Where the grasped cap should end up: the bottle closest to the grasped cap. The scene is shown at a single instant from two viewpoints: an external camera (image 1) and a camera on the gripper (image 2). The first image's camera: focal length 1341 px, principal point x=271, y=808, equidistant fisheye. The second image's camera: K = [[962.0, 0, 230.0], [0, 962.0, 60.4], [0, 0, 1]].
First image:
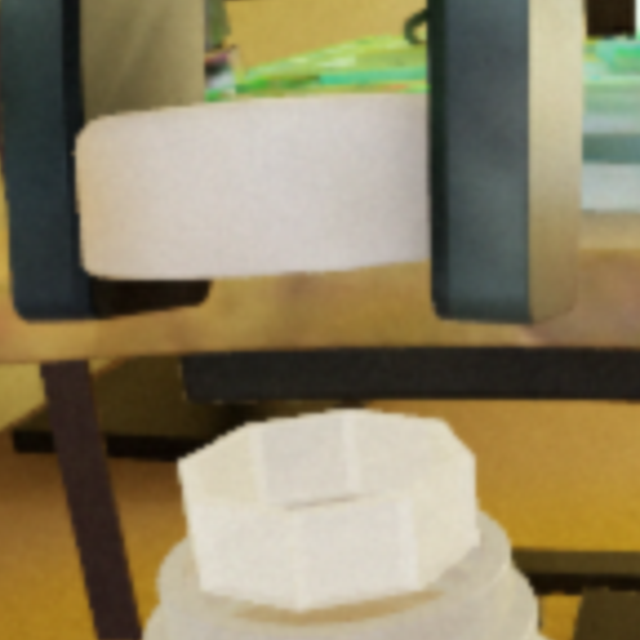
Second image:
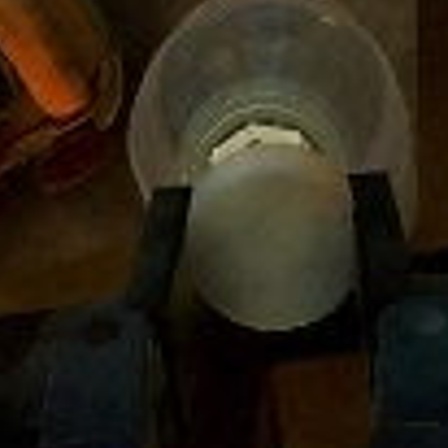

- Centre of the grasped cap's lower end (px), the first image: x=279, y=250
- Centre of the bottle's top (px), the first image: x=322, y=458
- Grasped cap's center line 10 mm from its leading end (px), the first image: x=269, y=115
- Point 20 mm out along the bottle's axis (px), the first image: x=293, y=200
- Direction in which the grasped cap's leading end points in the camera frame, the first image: [0.07, 0.86, 0.51]
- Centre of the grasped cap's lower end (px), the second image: x=274, y=223
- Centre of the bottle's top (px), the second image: x=265, y=193
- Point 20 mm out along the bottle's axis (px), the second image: x=263, y=228
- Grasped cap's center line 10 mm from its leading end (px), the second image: x=273, y=249
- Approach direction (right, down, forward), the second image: [0.05, -0.14, 0.99]
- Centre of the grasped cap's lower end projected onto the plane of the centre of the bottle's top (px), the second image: x=274, y=195
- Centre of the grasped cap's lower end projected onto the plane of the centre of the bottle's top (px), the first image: x=304, y=455

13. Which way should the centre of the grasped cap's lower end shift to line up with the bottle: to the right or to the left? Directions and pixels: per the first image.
Right

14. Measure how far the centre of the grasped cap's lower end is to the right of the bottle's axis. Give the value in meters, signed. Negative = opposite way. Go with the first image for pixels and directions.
-0.0014

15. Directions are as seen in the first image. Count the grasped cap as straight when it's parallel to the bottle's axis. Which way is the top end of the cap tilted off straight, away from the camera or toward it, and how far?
Away from the camera, 5 degrees

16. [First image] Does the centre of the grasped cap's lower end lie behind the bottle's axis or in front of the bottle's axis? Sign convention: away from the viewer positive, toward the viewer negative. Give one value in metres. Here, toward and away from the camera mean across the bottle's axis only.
0.0011

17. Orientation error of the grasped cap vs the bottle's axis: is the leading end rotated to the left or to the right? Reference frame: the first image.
Left
